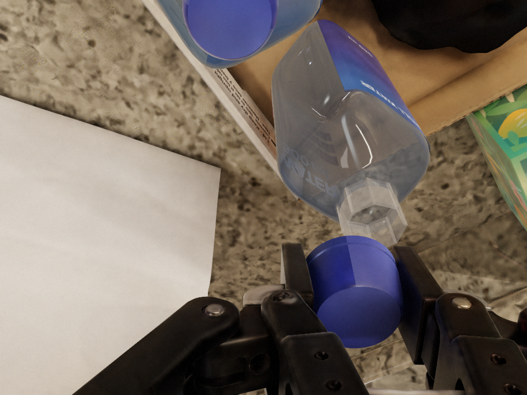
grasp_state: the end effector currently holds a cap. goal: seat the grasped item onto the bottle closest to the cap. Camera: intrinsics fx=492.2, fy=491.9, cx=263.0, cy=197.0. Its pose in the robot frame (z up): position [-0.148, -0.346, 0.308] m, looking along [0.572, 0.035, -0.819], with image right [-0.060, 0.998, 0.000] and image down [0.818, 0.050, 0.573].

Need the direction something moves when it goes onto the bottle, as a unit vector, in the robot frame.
[0.00, 0.00, -1.00]

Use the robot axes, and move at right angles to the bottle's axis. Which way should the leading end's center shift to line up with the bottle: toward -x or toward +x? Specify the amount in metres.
+x, 0.0070 m

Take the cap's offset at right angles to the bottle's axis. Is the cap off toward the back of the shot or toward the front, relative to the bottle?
Toward the front

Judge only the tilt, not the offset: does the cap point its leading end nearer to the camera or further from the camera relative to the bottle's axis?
Further

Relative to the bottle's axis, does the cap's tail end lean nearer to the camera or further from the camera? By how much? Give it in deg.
Nearer, 4°

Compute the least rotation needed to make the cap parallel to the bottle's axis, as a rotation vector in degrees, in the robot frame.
[-1, 4, 0]

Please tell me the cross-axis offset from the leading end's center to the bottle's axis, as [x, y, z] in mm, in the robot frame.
[7.0, 16.6, 0.0]
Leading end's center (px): [348, 272]
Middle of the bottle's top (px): [374, 227]
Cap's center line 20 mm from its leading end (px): [357, 315]
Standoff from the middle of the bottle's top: 0.0339 m
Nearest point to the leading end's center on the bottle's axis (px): [392, 289]
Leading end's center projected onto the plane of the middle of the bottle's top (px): [335, 211]
